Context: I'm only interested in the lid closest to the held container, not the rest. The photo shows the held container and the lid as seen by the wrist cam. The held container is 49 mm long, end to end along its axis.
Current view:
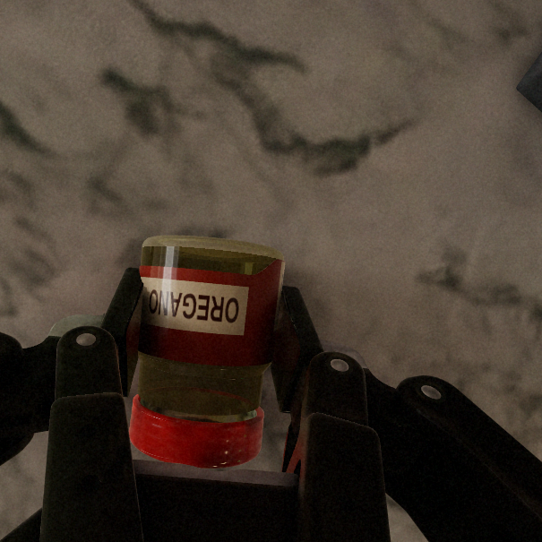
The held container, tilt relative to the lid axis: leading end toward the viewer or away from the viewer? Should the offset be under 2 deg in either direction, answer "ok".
ok
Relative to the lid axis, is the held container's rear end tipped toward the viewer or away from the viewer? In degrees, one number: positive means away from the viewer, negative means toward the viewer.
-1
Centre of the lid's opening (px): (199, 402)
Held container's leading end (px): (199, 395)
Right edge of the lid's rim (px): (259, 409)
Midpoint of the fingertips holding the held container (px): (207, 300)
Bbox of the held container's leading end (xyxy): [137, 379, 260, 416]
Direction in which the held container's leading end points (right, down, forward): [-0.09, 0.99, 0.13]
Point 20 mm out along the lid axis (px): (205, 343)
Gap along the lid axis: 3.1 mm
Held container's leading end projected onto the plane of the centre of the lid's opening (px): (198, 404)
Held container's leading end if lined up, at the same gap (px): (200, 393)
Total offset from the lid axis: 2.1 mm
